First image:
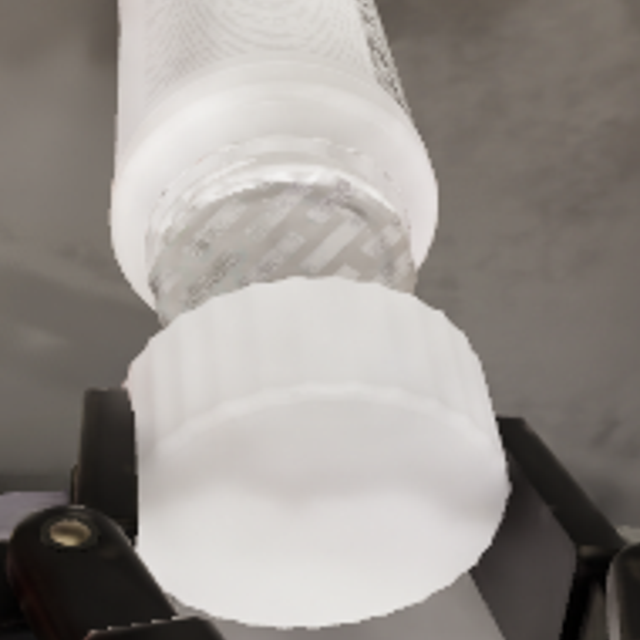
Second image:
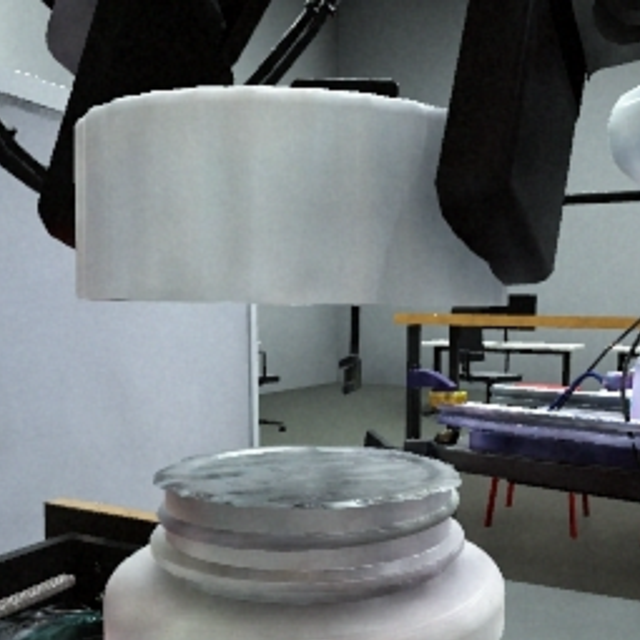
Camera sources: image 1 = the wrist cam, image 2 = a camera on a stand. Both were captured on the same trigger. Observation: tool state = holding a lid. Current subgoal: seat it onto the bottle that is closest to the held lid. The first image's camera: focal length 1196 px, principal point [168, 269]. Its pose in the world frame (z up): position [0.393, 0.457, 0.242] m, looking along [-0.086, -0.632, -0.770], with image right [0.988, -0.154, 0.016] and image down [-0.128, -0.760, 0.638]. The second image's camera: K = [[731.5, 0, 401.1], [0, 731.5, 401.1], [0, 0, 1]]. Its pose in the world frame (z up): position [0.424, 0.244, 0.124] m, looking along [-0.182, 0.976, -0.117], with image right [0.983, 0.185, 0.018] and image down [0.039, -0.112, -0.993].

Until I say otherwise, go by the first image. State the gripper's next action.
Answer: Shift the lid 5.1 mm to the near side. Then push it straight on.

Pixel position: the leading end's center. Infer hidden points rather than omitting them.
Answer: [299, 412]

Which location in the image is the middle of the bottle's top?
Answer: [281, 283]

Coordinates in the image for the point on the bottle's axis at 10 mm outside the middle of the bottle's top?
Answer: [288, 327]

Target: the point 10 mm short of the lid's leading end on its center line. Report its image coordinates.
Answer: [307, 467]

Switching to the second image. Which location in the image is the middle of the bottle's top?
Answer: [312, 466]

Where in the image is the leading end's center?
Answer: [300, 302]

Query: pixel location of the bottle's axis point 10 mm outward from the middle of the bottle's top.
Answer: [312, 393]

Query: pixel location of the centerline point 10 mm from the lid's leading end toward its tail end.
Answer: [300, 220]

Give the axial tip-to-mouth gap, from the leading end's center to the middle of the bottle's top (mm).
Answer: 22.0

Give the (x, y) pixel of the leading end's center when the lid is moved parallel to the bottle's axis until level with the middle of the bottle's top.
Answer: [300, 474]

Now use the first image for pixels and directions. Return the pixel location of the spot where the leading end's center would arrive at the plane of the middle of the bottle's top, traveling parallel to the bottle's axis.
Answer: [285, 308]
